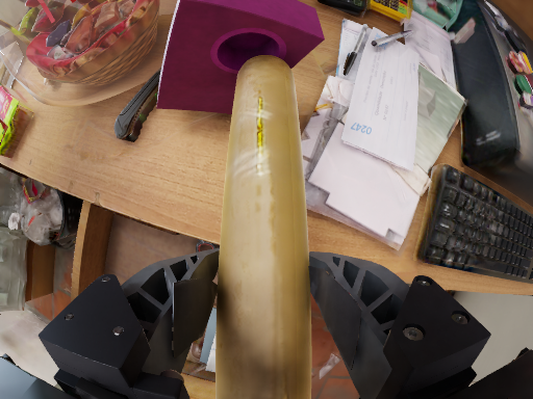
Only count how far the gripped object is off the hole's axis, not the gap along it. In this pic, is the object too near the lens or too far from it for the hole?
Too far
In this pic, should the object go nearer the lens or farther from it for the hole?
Nearer
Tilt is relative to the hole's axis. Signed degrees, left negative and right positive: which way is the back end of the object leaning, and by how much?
-4°
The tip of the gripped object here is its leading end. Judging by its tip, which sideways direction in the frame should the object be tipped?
Left
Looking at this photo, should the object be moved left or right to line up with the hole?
It should be moved left.
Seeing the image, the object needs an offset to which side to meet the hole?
The left
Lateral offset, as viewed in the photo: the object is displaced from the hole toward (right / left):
Right
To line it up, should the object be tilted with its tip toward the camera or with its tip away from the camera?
Tilt it 19° with its tip toward the camera.
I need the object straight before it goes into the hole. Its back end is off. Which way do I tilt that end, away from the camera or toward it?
Away from the camera.
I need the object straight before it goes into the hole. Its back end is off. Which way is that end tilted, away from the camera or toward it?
Toward the camera.
